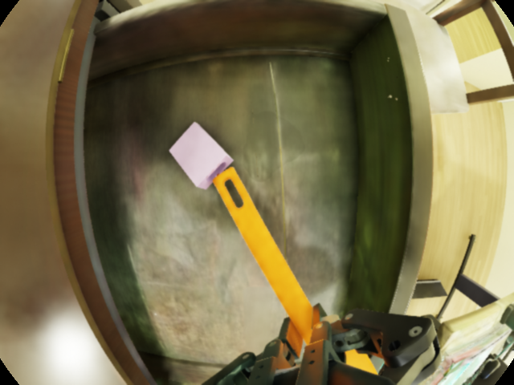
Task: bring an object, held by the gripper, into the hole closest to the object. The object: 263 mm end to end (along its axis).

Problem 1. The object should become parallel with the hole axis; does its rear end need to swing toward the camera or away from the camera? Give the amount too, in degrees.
toward, 5 deg
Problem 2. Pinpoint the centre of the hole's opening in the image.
(216, 172)
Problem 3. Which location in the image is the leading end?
(222, 172)
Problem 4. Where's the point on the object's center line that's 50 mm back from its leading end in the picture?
(251, 226)
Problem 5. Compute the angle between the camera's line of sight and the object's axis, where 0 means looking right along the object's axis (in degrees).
68 deg
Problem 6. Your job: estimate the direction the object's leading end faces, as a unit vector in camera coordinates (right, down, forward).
[-0.49, -0.84, 0.22]
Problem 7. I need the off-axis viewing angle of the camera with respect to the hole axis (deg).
61 deg
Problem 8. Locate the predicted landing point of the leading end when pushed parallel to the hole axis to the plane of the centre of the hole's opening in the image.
(220, 170)
